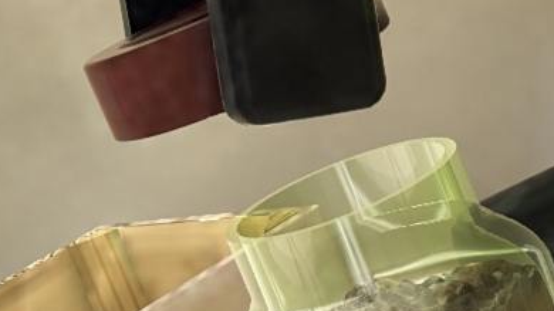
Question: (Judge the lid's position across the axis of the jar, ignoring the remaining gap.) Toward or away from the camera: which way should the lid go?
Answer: Away from the camera

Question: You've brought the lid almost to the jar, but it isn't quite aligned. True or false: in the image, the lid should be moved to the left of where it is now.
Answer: False

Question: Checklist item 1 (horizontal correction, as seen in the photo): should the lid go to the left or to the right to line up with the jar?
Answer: Right

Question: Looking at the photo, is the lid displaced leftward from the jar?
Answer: Yes
